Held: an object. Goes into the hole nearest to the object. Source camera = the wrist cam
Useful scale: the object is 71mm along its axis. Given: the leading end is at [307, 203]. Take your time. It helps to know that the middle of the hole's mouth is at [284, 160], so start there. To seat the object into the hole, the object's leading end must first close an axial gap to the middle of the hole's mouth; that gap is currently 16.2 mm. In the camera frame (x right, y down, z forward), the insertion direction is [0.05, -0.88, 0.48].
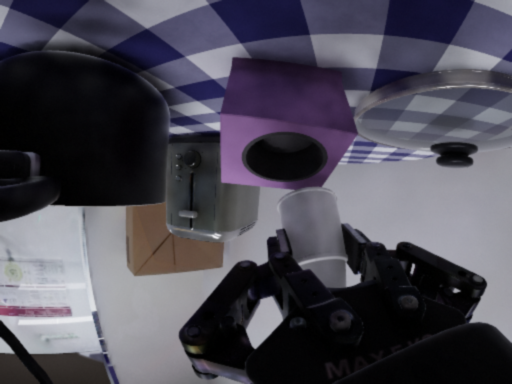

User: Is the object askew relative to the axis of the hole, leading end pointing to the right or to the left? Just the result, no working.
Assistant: Left
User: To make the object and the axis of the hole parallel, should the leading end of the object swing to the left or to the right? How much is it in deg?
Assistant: 7 deg right
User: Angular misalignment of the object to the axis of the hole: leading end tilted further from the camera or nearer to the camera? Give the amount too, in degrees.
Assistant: 4 deg further
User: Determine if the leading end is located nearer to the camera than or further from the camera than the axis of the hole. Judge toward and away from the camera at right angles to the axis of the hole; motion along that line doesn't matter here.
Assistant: Further
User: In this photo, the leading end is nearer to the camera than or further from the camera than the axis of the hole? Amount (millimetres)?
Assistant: 33.3 mm further
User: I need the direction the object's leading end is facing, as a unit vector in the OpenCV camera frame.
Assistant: [-0.05, -0.83, 0.55]
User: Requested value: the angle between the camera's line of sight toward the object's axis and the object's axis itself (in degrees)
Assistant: 61
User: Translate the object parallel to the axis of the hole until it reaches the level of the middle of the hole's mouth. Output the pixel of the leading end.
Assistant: [306, 184]
